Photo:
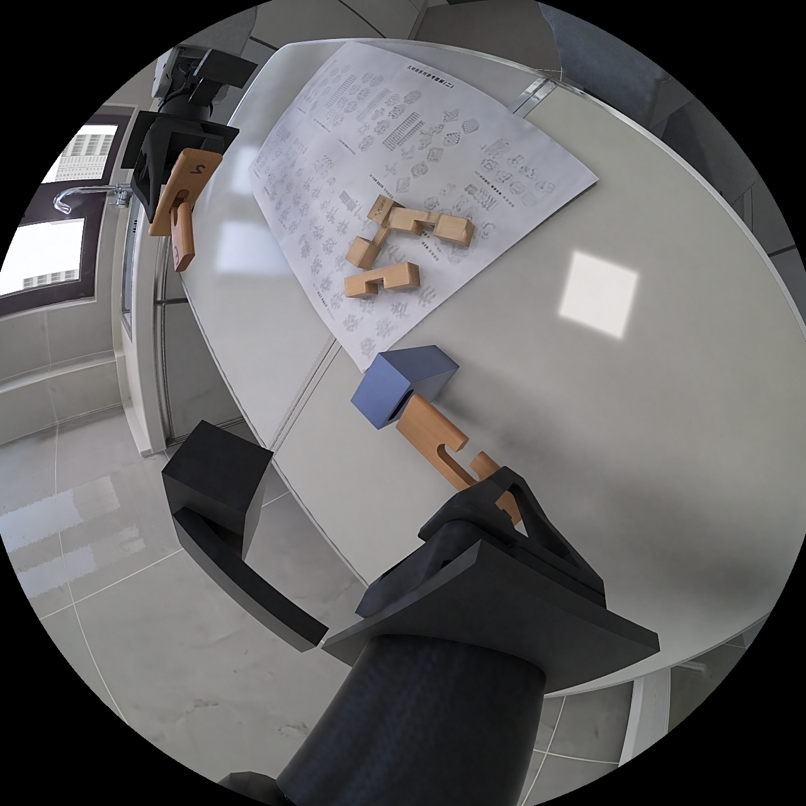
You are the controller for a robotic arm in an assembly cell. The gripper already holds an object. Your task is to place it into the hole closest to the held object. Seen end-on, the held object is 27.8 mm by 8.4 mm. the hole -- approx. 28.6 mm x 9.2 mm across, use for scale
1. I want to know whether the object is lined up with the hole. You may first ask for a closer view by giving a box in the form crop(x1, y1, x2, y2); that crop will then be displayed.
crop(370, 360, 550, 540)
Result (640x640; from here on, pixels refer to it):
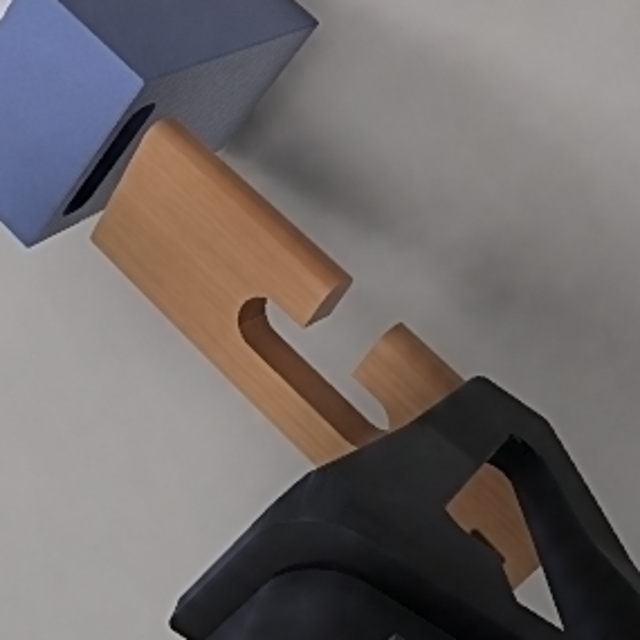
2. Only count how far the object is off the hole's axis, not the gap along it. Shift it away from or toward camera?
Away
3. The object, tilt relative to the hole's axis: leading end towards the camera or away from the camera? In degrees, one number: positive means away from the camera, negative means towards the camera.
13
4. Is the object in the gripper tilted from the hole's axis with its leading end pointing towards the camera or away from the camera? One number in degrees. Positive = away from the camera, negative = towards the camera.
13
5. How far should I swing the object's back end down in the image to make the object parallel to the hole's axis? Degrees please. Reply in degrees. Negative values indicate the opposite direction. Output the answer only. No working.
1
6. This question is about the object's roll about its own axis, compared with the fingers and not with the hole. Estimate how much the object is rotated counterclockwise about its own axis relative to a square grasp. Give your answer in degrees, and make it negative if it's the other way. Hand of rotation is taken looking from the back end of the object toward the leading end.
1
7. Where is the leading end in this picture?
(133,181)
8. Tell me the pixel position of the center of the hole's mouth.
(108,161)
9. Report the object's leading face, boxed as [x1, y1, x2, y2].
[90, 117, 177, 242]
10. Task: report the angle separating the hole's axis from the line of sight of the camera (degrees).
75
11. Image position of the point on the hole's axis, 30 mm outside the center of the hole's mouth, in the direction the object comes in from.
(225,276)
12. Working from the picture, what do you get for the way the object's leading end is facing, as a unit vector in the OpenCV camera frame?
[-0.64, -0.61, 0.46]
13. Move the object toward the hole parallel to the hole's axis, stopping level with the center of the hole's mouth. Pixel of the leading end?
(101,150)
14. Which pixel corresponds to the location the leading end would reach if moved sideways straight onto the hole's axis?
(138,191)
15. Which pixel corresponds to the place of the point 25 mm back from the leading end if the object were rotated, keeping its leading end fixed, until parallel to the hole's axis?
(236,283)
